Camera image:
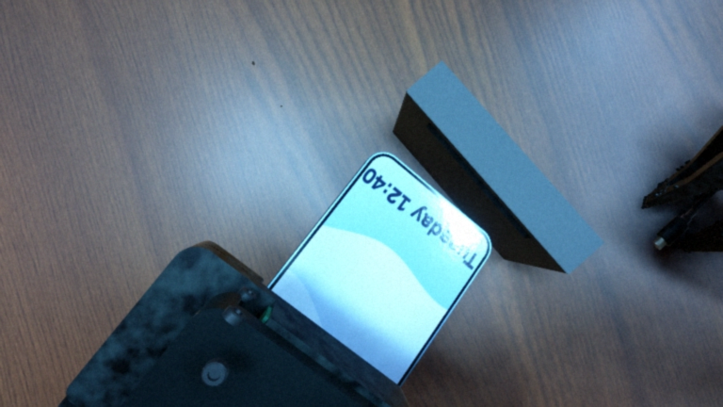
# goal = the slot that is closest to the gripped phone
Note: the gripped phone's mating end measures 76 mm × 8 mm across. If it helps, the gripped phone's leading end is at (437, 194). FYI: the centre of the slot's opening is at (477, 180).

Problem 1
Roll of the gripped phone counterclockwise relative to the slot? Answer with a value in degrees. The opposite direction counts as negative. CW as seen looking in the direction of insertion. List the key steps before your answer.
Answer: Across its leading end, its midline runs from (385, 151) to (487, 236)
Matched to the slot, that would run from (384, 153) to (492, 236)
So it's rolled about 8° clockwise
So: -8
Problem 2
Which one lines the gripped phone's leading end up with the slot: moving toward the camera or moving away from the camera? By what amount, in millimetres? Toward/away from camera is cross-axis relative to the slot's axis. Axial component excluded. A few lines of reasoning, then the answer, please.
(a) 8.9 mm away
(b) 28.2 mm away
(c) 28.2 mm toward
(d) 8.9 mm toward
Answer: Leading end at (437, 194), slot at (477, 180)
Gap along the axis ≈ 21.9 mm
Pushed straight in, it lands at (471, 166)
Its miss has a component of 5.4 px toward the camera
Scale that way ≈ 0.61 px/mm
Offset = 5.4 / 0.61 = 8.9 mm
So: a
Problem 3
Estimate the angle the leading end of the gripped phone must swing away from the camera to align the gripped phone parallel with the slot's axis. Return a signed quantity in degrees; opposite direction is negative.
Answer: -7
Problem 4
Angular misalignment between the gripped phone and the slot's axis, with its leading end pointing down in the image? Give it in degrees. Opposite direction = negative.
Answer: -12
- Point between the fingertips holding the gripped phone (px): (311, 365)
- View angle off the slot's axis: 73 degrees
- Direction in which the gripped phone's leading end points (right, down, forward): [0.60, -0.78, 0.19]
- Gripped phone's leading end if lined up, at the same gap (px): (445, 208)
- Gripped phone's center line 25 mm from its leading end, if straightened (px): (399, 228)
